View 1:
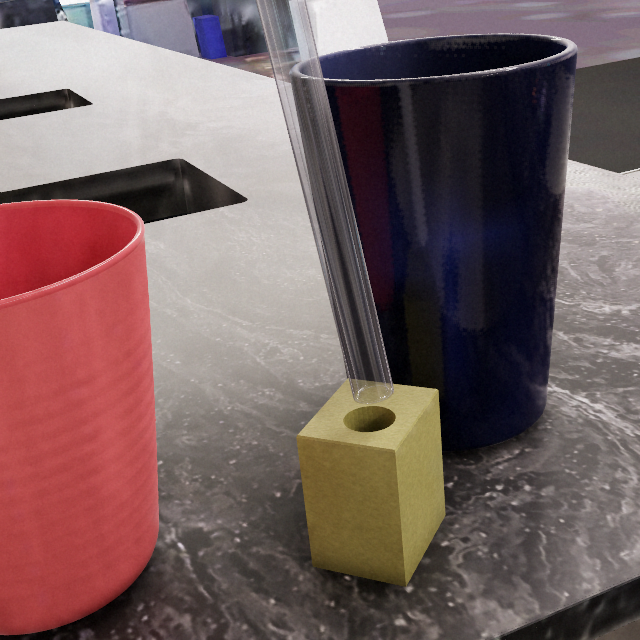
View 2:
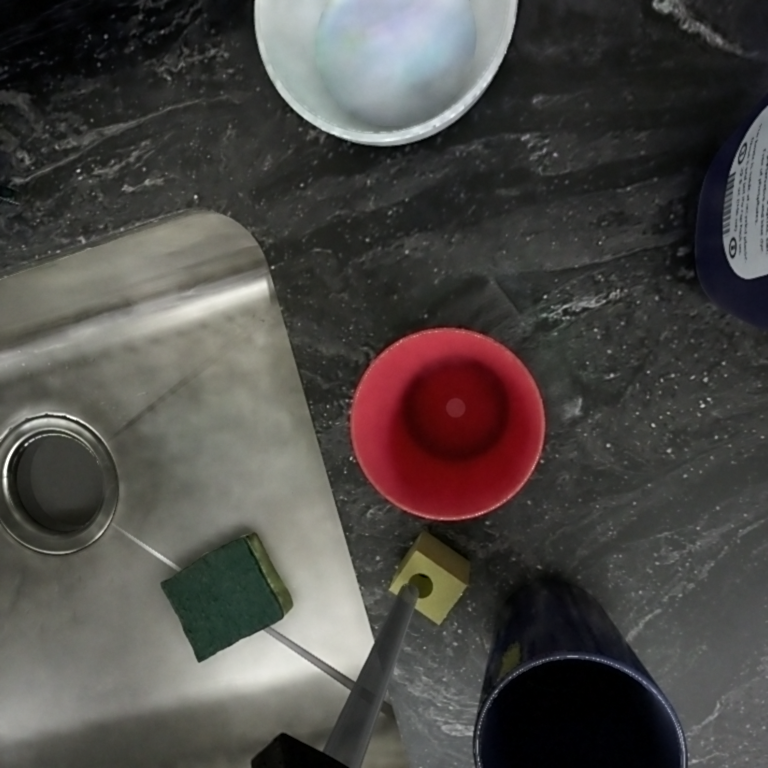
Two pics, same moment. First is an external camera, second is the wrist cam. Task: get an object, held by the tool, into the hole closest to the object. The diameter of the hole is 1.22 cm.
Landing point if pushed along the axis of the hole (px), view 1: [376, 427]
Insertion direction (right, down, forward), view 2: [0.15, -0.05, 0.99]
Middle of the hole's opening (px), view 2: [420, 585]
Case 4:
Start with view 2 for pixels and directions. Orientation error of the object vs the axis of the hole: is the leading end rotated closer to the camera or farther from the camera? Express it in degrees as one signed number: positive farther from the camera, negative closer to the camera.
7
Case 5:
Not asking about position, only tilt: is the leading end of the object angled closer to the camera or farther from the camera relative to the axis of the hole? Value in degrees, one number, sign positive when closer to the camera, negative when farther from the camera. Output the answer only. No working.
-7
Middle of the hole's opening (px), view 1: [369, 418]
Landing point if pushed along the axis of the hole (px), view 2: [411, 587]
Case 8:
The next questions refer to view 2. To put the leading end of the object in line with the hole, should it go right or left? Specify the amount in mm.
4 mm right
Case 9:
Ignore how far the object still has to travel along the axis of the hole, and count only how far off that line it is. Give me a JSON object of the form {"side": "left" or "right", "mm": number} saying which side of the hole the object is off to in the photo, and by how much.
{"side": "left", "mm": 4}
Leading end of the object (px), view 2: [408, 593]
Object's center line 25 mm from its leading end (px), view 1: [349, 292]
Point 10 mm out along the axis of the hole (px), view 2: [418, 593]
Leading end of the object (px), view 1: [373, 394]
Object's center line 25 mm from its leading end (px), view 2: [403, 606]
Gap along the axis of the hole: 9 mm
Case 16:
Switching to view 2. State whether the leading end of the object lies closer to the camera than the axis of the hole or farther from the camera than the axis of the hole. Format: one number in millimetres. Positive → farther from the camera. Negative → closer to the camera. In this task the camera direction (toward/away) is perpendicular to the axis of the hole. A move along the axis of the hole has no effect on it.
2
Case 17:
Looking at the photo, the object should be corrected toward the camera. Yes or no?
Yes
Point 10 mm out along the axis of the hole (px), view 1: [366, 380]
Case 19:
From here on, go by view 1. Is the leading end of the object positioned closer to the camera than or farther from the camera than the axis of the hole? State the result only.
Closer
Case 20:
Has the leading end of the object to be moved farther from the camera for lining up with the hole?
Yes
